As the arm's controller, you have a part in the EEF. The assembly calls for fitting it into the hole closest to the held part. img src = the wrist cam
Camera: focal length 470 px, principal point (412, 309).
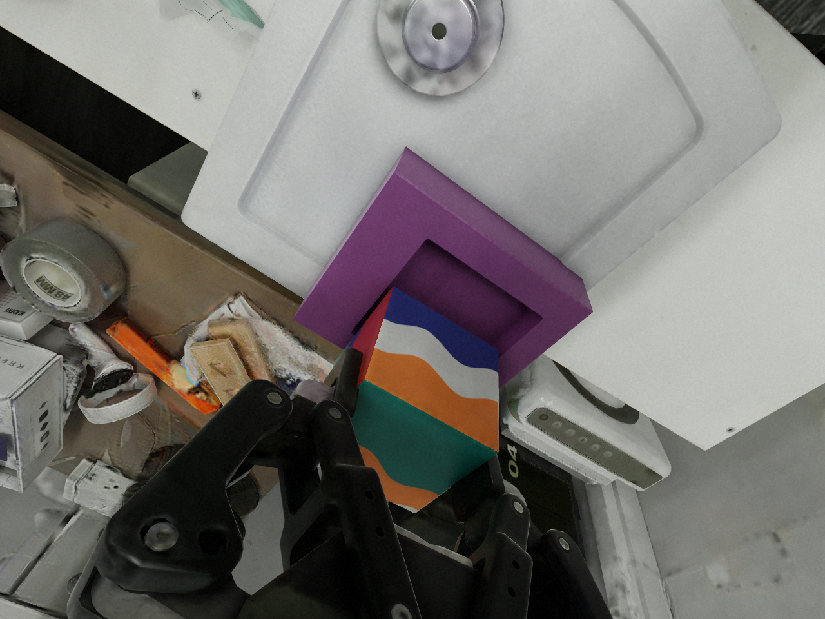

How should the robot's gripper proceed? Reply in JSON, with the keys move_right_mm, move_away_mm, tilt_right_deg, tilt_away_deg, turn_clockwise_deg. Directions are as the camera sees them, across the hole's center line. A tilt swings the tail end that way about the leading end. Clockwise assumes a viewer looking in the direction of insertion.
{"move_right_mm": 11.5, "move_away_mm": -18.3, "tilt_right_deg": 1, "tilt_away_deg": -1, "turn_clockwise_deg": 2}
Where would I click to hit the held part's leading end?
(413, 354)
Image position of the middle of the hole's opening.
(443, 325)
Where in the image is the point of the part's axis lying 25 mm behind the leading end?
(405, 393)
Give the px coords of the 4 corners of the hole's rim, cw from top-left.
(427, 237), (544, 318), (455, 395), (350, 332)
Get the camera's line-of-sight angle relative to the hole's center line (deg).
37
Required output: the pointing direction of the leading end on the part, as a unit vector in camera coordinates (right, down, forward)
[0.14, -0.59, 0.79]
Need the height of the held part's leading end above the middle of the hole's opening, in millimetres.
1.8
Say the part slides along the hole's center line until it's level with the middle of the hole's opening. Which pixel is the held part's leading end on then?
(414, 352)
